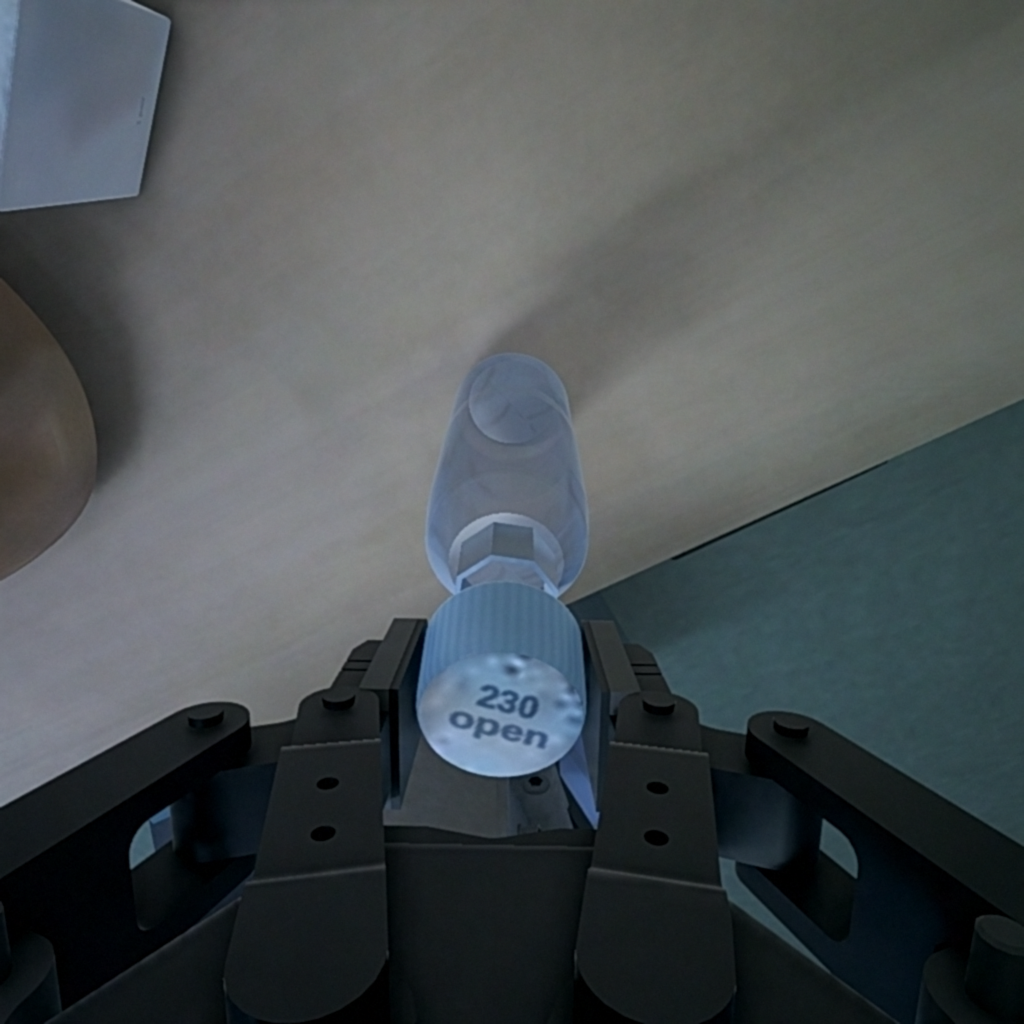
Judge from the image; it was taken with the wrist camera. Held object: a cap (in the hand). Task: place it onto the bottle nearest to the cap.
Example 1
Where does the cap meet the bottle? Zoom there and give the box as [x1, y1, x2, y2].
[350, 440, 710, 800]
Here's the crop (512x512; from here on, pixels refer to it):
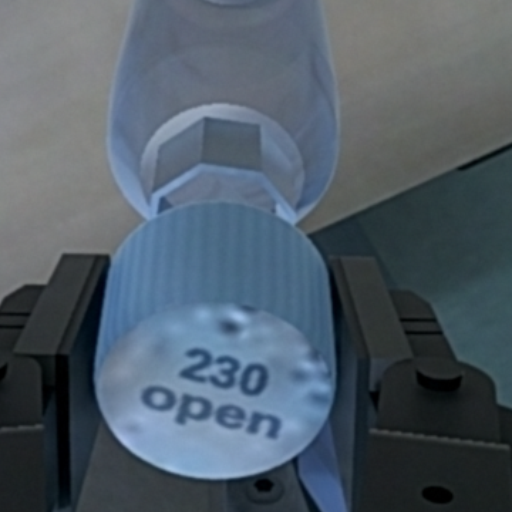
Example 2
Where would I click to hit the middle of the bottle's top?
(220, 230)
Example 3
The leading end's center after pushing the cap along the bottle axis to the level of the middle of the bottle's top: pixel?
(222, 185)
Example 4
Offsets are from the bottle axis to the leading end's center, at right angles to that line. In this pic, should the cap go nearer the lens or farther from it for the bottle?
Farther
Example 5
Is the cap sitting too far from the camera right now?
No
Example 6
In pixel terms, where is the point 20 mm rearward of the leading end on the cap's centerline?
(215, 383)
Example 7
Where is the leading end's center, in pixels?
(218, 290)
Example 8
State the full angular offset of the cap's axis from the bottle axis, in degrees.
1 degree
